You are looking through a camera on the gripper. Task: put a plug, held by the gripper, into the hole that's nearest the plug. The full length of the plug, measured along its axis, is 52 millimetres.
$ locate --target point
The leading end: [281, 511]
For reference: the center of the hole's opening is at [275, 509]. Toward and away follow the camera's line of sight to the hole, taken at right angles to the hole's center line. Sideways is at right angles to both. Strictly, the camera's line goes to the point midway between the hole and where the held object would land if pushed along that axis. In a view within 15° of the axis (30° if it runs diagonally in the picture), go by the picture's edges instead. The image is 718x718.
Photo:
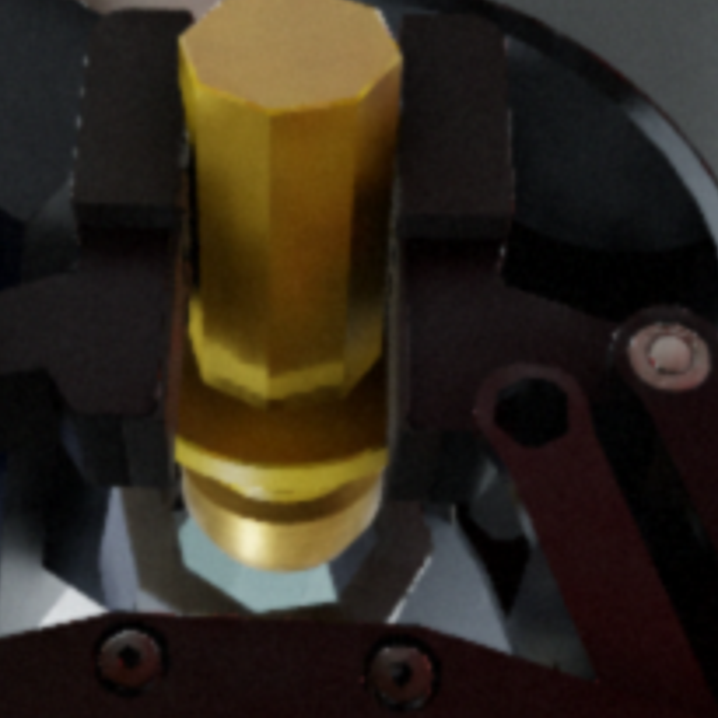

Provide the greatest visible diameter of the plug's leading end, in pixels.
172
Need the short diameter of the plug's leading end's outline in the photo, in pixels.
131
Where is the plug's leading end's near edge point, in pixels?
[254, 575]
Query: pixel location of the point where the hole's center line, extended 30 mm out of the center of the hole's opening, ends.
[337, 340]
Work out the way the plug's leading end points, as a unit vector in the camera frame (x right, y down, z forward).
[0.05, 0.71, 0.70]
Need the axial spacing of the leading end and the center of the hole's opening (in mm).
3.6
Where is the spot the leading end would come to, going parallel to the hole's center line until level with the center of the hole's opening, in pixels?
[274, 529]
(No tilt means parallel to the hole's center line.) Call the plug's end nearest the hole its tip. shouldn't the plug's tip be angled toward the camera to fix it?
no
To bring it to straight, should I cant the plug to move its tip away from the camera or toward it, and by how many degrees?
Tip away from the camera, 9°
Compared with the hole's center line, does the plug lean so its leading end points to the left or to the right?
Right
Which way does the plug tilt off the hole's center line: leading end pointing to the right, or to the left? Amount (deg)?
12 deg right
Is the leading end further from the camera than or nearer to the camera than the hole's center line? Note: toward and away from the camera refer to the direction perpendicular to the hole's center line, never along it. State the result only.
Nearer
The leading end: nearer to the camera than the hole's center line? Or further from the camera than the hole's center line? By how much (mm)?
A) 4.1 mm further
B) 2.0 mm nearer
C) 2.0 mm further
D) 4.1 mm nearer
B
